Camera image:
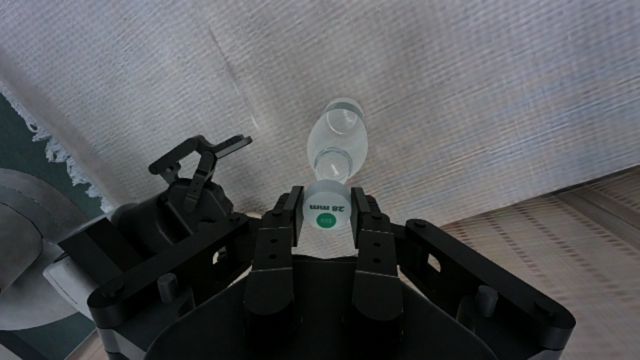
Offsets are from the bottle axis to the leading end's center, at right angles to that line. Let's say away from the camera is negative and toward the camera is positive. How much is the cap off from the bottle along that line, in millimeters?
-4.8 mm
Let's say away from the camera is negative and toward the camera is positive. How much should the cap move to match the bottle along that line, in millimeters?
+4.8 mm
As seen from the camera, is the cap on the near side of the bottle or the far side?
far
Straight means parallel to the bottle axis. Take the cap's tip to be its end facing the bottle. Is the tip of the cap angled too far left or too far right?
Too far left
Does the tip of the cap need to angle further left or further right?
Further right
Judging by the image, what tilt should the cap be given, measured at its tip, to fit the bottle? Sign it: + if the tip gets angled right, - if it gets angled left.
5.8°
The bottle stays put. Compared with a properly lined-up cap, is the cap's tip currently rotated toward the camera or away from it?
The tip is rotated 6.0° toward the camera.
